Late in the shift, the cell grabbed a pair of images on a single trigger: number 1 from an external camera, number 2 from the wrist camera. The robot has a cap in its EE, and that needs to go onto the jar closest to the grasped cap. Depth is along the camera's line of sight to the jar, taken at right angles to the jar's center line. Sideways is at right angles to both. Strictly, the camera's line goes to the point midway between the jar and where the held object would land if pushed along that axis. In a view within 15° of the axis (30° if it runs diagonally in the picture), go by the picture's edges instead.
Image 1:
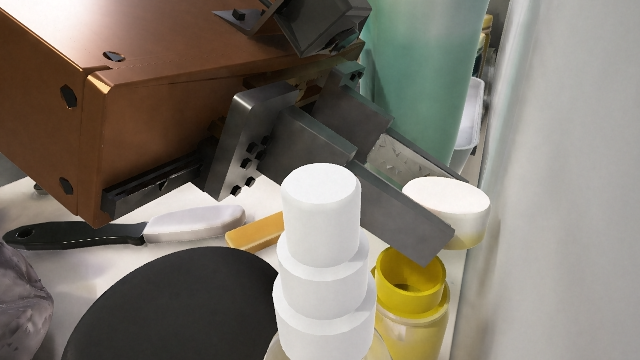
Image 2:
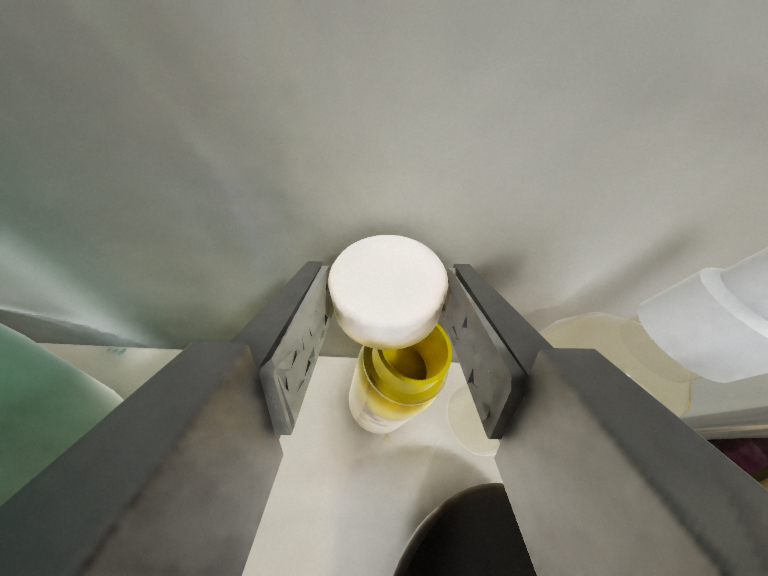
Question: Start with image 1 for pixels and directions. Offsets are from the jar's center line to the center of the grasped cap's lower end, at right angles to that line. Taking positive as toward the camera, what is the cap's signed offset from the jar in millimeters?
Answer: -11.2 mm

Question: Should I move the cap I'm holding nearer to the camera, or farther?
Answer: I should move it nearer.

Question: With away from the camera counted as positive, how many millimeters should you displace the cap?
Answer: -11.2 mm

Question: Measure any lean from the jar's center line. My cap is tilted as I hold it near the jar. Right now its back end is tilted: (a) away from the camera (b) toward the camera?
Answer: a

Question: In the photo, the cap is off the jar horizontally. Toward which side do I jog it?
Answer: The left side
